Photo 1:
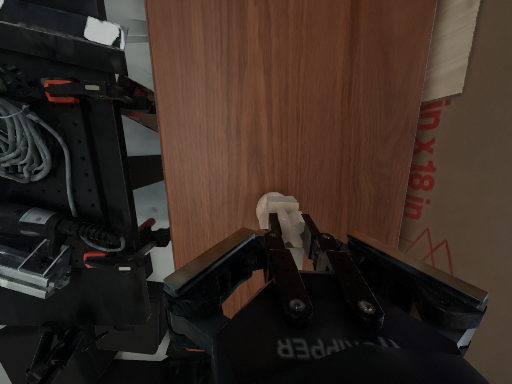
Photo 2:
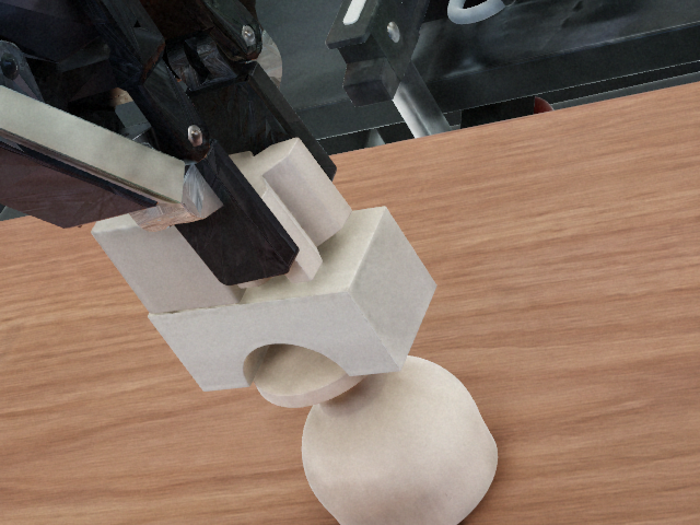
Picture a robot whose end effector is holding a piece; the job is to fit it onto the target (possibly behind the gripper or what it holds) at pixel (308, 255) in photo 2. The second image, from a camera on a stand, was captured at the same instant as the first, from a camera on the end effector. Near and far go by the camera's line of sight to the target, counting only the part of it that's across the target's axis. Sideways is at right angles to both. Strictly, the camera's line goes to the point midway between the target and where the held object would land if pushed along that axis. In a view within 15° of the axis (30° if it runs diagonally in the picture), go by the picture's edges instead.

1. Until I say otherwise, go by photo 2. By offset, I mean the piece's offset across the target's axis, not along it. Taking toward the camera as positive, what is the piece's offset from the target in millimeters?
2.4 mm

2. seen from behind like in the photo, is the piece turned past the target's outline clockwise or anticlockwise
clockwise

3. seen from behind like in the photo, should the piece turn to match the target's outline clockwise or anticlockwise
anticlockwise

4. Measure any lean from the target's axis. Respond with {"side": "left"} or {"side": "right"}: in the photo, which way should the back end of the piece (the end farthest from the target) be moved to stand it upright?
{"side": "right"}

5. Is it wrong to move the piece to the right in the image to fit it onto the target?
No

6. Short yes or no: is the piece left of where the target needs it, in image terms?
Yes

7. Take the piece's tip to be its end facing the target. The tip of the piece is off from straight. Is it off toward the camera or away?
toward

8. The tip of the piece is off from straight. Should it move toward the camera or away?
away
